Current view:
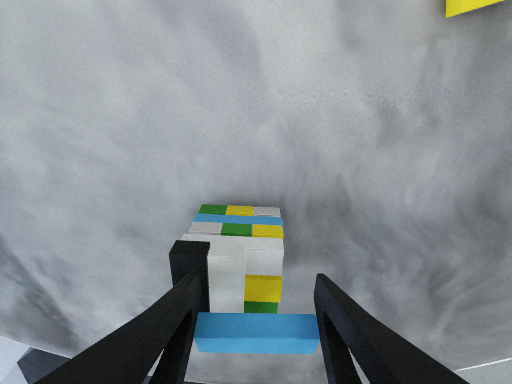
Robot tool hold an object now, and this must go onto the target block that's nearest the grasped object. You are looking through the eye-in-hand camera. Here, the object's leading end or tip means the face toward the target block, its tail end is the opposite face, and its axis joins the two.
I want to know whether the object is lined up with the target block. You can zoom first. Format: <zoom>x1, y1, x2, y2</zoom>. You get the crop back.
<zoom>150, 174, 360, 384</zoom>
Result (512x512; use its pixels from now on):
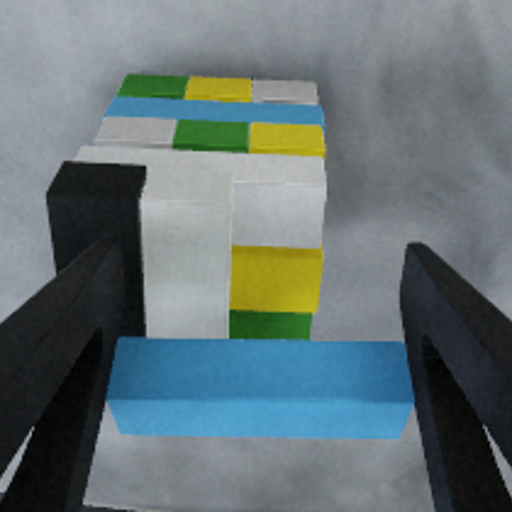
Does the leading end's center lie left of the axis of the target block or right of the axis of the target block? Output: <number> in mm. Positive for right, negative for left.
-2.9
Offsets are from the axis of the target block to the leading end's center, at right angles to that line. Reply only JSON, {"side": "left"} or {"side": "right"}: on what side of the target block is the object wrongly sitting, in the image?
{"side": "left"}
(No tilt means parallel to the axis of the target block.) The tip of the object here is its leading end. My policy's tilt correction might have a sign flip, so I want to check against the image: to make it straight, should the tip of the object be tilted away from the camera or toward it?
The tip should be tilted away from the camera.
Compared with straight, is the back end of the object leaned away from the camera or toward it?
Away from the camera
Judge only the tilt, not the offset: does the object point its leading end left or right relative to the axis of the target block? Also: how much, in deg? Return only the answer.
0°
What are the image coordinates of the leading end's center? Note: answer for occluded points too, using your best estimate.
(260, 359)
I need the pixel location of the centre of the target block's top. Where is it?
(274, 285)
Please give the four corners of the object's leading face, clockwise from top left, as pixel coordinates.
(117, 335), (404, 340), (390, 380), (128, 376)
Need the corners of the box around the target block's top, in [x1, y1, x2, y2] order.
[228, 254, 324, 315]
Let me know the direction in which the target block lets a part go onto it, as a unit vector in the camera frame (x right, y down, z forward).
[0.02, -0.41, 0.91]
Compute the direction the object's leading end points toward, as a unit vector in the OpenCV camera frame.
[0.01, -0.61, 0.79]
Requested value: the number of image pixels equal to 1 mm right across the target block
4.7
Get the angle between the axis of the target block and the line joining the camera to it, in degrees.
47°
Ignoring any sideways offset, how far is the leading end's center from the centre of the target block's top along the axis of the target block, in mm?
17.6 mm
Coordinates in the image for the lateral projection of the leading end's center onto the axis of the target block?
(275, 360)
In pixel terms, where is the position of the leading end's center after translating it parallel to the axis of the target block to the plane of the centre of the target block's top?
(261, 284)
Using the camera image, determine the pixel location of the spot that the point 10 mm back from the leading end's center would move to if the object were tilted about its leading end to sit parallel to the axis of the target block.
(259, 412)
